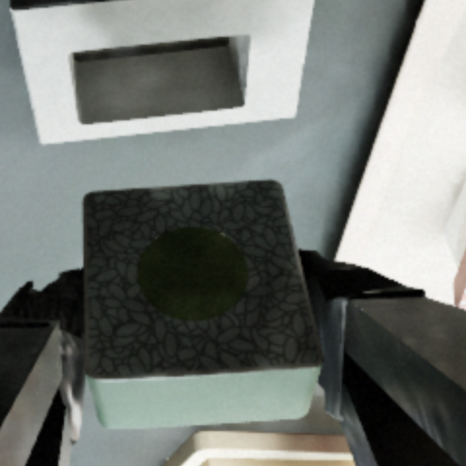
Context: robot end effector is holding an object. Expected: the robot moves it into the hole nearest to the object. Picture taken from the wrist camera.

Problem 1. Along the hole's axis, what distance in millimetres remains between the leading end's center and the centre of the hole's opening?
34 mm
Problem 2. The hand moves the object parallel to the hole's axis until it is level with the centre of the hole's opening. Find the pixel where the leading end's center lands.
[160, 89]
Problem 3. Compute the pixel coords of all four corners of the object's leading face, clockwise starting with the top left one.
[82, 190], [281, 176], [272, 237], [93, 249]
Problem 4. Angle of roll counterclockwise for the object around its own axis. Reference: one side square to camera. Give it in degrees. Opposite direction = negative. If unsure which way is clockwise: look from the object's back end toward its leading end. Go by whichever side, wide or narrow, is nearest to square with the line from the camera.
-2
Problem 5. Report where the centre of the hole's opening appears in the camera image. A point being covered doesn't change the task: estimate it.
[160, 81]
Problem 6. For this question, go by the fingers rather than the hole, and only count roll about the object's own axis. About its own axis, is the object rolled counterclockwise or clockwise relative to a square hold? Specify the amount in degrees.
Counterclockwise, 1°
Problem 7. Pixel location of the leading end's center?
[182, 214]
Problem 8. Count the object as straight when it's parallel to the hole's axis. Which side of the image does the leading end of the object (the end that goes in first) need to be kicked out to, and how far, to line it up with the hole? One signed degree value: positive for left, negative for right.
4°
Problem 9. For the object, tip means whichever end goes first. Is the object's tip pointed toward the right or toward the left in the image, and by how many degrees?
Toward the right, 4°
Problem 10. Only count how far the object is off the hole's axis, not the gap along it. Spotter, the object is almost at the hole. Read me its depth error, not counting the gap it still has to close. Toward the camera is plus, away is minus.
-2 mm
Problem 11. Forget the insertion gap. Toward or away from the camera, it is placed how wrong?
Too far away from the camera
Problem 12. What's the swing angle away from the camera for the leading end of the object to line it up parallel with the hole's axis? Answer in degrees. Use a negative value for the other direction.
0
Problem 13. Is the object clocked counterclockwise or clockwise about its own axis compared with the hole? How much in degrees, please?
Counterclockwise, 1°
